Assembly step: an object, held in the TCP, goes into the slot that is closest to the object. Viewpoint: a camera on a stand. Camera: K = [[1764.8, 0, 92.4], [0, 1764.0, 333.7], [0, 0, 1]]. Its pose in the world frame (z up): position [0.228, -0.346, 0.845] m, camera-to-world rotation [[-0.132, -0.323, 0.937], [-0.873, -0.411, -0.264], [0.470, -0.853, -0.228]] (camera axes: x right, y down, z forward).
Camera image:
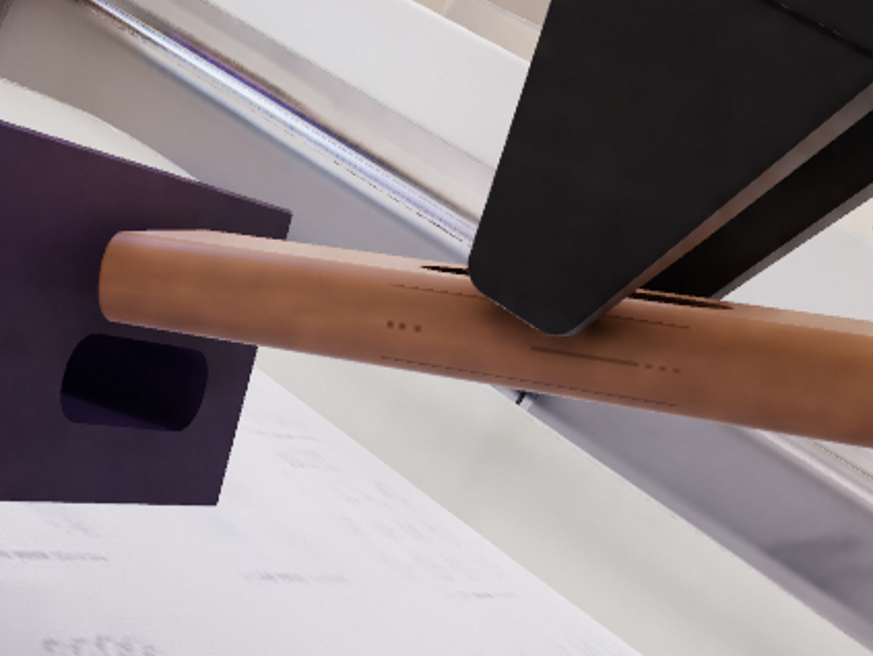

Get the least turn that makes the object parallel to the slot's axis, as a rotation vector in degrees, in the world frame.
[2, -6, -7]
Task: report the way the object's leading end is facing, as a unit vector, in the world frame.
[0.60, 0.70, -0.39]
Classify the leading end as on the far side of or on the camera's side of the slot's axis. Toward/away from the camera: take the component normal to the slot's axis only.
camera's side
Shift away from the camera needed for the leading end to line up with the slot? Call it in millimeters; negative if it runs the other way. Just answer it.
+7.8
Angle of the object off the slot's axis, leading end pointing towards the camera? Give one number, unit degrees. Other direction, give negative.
+6.9
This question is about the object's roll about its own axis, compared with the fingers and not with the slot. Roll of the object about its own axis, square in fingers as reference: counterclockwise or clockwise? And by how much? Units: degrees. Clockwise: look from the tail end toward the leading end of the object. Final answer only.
6.2° counterclockwise
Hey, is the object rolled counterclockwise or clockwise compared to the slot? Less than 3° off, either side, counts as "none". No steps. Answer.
counterclockwise
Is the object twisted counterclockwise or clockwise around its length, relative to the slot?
counterclockwise
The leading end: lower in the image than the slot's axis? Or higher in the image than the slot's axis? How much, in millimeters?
12.7 mm higher
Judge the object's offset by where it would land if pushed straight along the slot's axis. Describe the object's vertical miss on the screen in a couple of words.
Too far up
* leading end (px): (162, 273)
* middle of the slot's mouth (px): (138, 384)
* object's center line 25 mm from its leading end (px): (376, 306)
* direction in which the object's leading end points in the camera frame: [-0.87, -0.15, 0.47]
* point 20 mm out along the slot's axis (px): (285, 431)
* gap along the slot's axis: 4.0 mm
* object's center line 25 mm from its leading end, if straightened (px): (360, 326)
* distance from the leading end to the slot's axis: 14.9 mm
